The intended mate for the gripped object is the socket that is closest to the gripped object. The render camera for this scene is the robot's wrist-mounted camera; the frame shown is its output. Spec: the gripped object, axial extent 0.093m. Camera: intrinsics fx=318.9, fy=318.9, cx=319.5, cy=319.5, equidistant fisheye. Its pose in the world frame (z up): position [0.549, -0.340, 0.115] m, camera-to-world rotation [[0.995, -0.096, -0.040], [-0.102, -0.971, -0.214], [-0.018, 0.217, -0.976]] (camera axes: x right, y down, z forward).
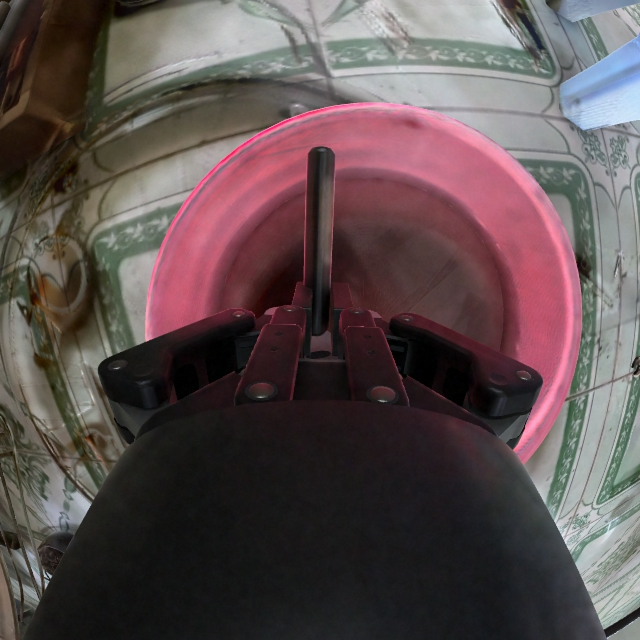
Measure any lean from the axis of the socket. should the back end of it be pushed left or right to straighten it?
left
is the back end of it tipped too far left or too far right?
right
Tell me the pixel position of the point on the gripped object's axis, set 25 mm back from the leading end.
(316, 288)
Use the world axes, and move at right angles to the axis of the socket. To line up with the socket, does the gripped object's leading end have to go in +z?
no
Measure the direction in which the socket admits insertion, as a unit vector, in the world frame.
[0.00, -1.00, 0.00]
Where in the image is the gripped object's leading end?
(315, 335)
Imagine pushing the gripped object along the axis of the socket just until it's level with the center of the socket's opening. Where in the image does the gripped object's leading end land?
(318, 359)
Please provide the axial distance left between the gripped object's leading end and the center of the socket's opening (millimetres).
13.4
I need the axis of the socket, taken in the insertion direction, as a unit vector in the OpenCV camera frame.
[0.10, 0.97, 0.21]
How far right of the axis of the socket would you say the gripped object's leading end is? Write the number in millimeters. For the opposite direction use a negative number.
-0.3
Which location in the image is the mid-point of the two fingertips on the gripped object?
(322, 304)
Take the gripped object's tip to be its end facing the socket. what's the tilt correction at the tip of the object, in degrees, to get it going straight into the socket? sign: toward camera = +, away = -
+11°
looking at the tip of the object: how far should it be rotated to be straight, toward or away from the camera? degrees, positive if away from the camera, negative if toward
-11°
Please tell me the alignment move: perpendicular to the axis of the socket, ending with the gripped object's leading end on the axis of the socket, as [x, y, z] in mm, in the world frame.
[-0.1, 0.0, -8.0]
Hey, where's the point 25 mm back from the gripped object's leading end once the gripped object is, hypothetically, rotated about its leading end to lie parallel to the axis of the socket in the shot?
(310, 286)
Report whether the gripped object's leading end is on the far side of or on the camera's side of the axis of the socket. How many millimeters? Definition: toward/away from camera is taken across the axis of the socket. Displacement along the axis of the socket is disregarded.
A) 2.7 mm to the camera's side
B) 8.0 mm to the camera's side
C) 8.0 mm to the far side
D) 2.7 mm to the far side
B
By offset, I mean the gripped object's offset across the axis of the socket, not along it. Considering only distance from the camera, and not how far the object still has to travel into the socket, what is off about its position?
It is too close to the camera
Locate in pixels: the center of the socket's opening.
(318, 354)
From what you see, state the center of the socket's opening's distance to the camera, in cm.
17.6 cm
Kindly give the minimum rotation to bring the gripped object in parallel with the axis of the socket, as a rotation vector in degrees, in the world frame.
[-10, 0, 8]
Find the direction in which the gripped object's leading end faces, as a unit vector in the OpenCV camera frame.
[-0.03, 0.92, 0.39]
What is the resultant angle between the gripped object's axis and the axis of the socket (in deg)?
13
